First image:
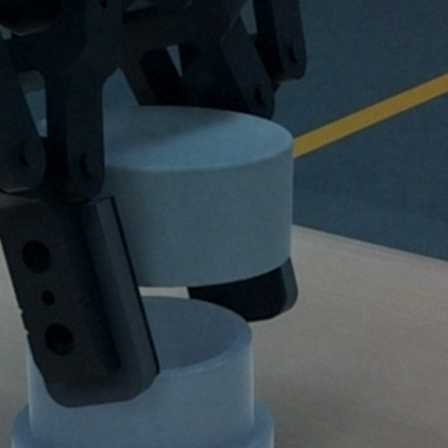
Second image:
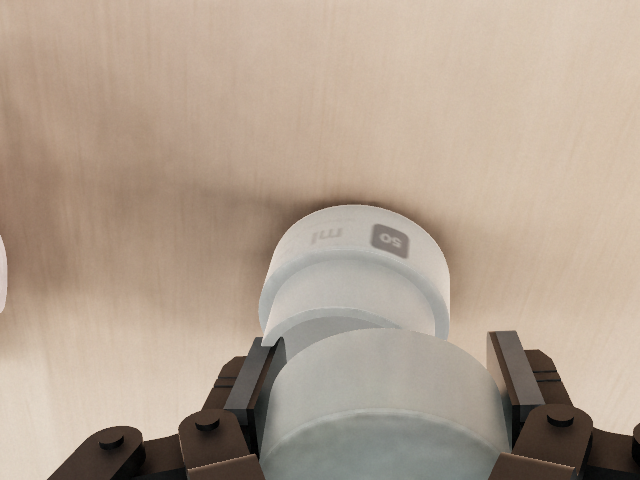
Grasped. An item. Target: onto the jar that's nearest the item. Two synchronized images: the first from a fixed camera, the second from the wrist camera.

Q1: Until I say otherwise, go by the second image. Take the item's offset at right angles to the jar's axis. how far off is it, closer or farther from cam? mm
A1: closer, 3.8 mm

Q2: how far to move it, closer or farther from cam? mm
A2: farther, 3.8 mm

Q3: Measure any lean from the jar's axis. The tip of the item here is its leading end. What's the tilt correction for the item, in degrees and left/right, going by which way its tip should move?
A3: 4° right

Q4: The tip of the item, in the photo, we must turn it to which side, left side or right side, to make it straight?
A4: right

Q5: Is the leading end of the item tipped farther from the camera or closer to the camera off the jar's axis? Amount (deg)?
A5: 1 deg farther

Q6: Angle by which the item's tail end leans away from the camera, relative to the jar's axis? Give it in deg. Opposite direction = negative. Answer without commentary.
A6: -1

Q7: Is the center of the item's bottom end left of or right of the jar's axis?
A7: Right

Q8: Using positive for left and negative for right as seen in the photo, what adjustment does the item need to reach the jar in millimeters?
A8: +10.6 mm
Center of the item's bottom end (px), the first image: (155, 248)
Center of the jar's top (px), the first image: (139, 334)
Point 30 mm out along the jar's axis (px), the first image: (134, 188)
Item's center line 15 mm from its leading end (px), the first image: (155, 174)
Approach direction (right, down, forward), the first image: [0.05, 0.94, 0.33]
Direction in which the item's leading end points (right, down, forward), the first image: [0.01, 0.96, 0.27]
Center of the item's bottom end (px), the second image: (384, 413)
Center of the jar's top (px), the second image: (344, 374)
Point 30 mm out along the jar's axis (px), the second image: (328, 475)
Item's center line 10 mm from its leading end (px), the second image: (384, 448)
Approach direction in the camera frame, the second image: [0.14, -0.59, 0.80]
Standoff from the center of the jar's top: 13.8 mm
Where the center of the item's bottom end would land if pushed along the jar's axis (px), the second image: (388, 369)
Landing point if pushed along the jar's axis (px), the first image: (157, 314)

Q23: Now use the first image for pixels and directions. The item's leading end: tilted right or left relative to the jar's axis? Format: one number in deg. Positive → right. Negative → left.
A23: -2

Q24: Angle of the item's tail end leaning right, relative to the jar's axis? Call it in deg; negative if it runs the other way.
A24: 2
